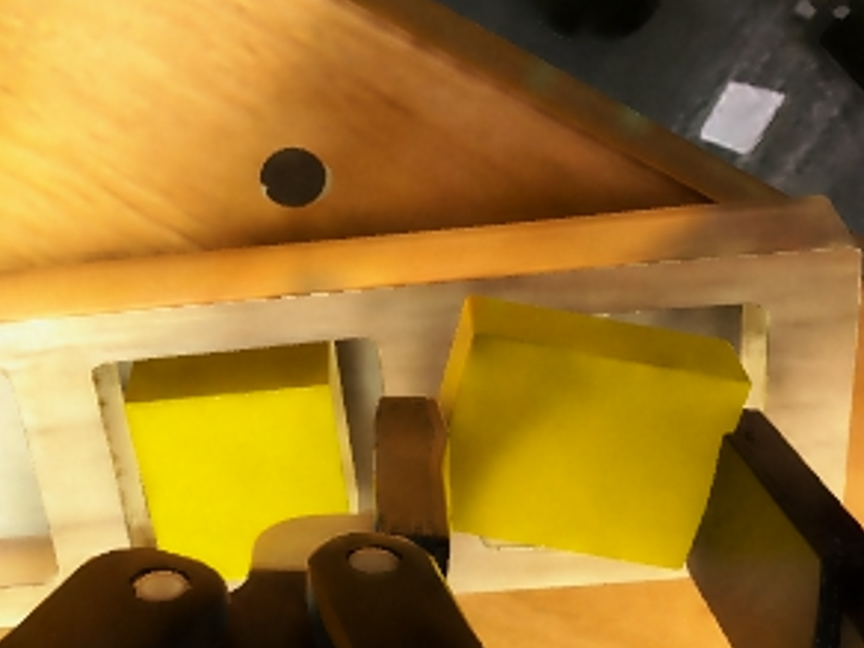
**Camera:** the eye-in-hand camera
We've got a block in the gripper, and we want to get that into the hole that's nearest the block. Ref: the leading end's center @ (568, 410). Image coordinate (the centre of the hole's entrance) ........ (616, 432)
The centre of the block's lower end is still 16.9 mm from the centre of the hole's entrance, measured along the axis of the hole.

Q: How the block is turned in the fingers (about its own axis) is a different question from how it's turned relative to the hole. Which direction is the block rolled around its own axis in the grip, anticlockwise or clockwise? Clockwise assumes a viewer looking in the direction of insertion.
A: clockwise
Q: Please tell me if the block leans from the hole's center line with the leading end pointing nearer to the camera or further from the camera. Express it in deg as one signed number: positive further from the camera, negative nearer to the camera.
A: +4.9
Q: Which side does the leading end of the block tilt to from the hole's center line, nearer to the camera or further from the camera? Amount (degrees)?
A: further, 4.9°
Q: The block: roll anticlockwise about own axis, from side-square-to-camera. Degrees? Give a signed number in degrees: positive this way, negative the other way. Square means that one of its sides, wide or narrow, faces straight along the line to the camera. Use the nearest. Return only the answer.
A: -29.1
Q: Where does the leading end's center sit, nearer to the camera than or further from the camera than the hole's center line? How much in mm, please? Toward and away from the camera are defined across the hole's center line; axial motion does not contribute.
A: nearer, 18 mm
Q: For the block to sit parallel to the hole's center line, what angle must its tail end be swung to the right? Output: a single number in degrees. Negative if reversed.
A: -1.9
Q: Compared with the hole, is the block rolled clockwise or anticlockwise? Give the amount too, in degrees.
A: clockwise, 17.3°
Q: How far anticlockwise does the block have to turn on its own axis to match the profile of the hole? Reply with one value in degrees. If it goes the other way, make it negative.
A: +17.3
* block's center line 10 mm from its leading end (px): (581, 454)
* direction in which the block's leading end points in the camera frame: [0.03, -0.36, 0.93]
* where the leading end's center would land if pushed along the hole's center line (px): (549, 335)
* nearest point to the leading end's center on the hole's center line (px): (639, 513)
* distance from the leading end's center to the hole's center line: 19 mm
